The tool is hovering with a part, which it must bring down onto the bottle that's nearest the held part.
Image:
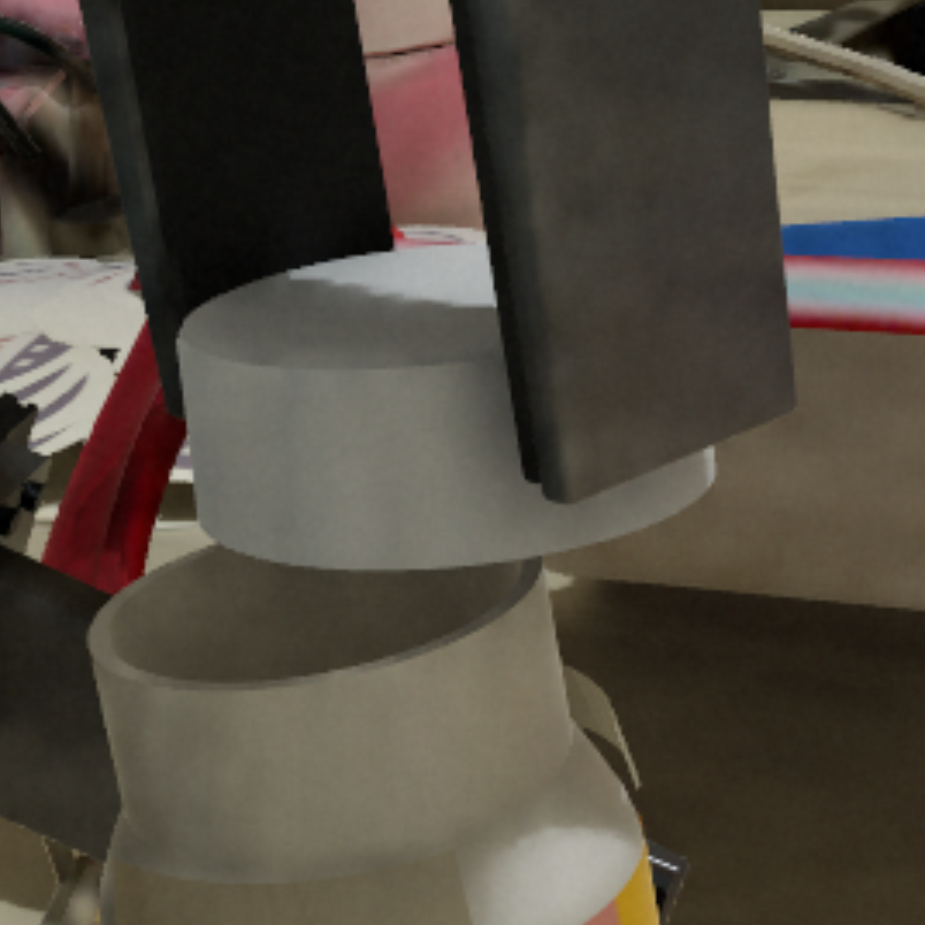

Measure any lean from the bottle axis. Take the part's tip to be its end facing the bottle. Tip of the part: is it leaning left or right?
Left.
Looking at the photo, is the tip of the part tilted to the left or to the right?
To the left.
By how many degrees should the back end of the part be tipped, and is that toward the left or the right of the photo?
5°, toward the left.
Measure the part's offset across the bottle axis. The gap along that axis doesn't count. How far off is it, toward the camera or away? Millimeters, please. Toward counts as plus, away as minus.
-5.1 mm
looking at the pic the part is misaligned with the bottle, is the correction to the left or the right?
to the left
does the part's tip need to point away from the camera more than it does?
yes
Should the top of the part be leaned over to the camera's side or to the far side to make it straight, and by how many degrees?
To the camera's side, 2 degrees.
